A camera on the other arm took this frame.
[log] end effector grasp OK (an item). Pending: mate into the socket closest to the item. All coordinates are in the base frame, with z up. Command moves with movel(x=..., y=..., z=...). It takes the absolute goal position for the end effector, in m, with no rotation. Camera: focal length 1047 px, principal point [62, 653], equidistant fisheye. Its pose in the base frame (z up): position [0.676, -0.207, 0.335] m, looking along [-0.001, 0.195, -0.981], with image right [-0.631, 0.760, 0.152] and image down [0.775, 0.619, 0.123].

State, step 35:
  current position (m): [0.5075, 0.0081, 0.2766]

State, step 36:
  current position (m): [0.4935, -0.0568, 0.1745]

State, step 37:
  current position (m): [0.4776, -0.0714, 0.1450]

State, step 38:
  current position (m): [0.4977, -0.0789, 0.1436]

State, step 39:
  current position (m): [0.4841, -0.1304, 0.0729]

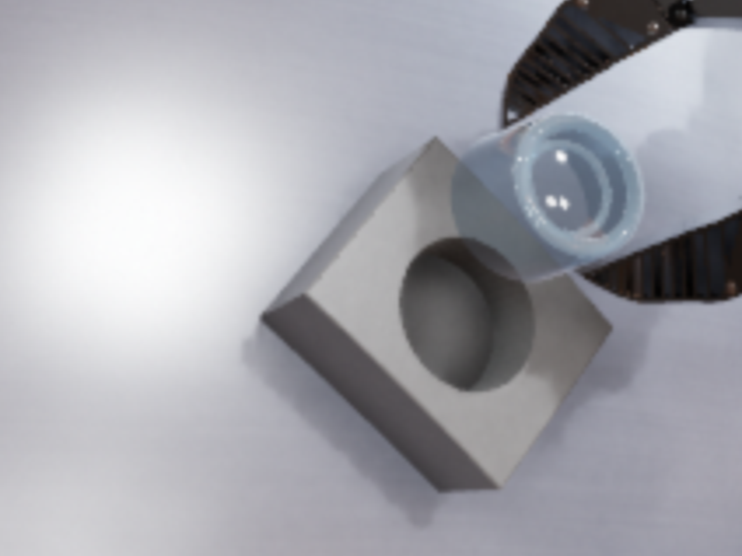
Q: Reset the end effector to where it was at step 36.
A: movel(x=0.4935, y=-0.0568, z=0.1745)

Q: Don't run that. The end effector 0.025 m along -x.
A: movel(x=0.4591, y=-0.1304, z=0.0729)
